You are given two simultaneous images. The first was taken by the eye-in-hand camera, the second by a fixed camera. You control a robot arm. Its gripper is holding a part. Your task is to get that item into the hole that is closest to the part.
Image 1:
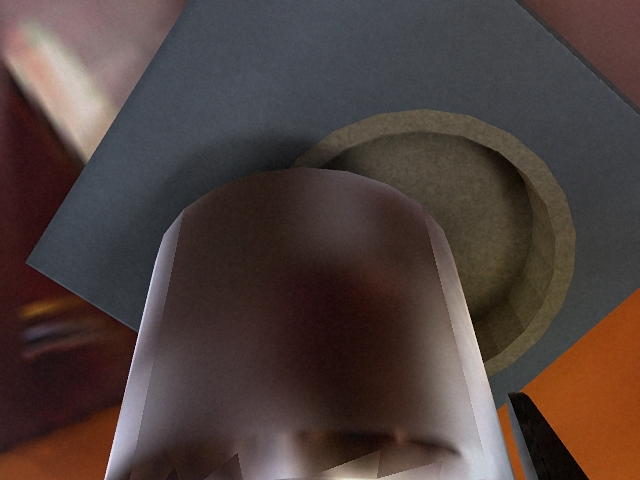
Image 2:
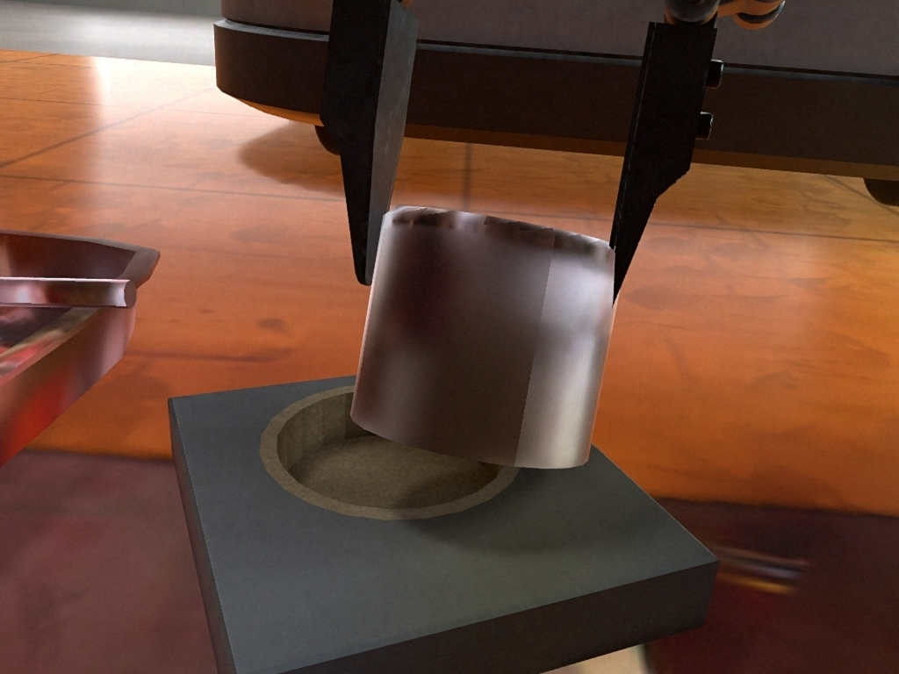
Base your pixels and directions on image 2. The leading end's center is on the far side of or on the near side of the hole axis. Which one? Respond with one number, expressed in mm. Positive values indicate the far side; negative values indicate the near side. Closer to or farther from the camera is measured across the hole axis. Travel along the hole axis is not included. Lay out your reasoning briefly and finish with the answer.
Image 2: leading end at (468, 434), hole at (392, 441)
Image 1: leading end at (305, 285), hole at (412, 268)
Let g be the gap along the axis, d the offset away from image 2's camera, and s the offset to the right in image 2
s ≈ 17.3 mm
In image 2 it looks 2.2 mm out along the axis: 0.86 g + 0.51 d - 0.03 s = 2.2
In image 1 it looks -1.4 mm out along the axis: 0.46 g + 0.86 d + 0.2 s = -1.4
Solving: g = 9.5 mm, d = -10.8 mm
So: -10.8

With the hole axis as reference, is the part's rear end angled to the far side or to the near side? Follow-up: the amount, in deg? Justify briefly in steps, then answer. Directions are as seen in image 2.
If it were straight, the part would be seen about 60° from end-on
It's seen about 80° from end-on
Its rear end leans 80 - 60 = 20° to the far side, so its leading end points to the near side
So: Far side, 20°

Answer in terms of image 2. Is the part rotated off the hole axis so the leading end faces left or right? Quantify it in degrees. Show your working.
Leading end at (468, 434)
30 mm back along its center line: (493, 300)
If it were straight, that would be at (479, 308)
The difference has a component of 15.8 px right
At about 4.69 px/mm, that's 15.8 / 4.69 = 3.4 mm
Its rear end leans asin(3.4 / 30) = 7° that way, so its leading end points left
So: Left, 7°

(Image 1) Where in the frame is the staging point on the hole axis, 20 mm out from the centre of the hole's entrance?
(426, 323)

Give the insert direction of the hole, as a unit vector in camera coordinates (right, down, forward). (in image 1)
[0.03, -0.40, 0.91]

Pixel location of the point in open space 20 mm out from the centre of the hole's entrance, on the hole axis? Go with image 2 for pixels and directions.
(395, 365)

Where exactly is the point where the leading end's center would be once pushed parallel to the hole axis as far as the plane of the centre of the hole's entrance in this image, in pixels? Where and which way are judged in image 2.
(465, 470)

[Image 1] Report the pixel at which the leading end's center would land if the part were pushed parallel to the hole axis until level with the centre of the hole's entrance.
(308, 263)

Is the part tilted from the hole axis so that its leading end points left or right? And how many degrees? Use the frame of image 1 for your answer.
Left, 2°

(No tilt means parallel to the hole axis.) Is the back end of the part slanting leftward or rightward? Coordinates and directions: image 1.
It slants rightward.
